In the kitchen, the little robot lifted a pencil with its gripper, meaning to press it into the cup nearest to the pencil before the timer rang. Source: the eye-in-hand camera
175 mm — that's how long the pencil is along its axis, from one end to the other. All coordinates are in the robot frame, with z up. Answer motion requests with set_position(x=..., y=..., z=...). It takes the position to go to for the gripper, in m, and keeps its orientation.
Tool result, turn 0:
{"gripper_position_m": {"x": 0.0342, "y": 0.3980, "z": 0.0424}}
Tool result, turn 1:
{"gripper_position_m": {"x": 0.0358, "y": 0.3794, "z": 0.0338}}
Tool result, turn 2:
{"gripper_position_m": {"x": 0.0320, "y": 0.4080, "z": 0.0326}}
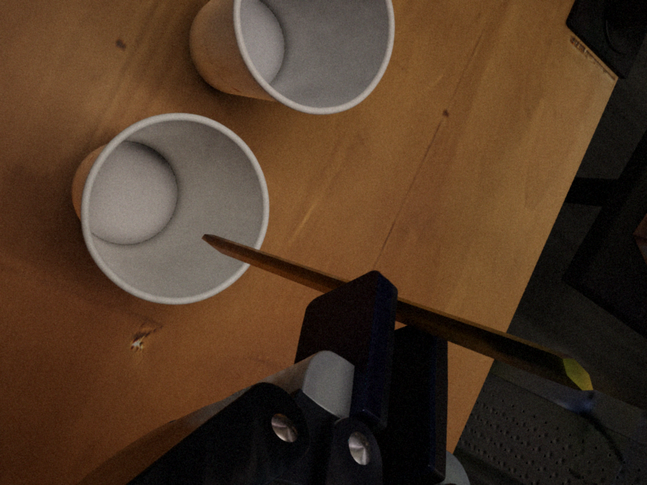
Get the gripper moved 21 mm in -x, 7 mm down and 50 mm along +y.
set_position(x=0.0110, y=0.4580, z=0.0256)
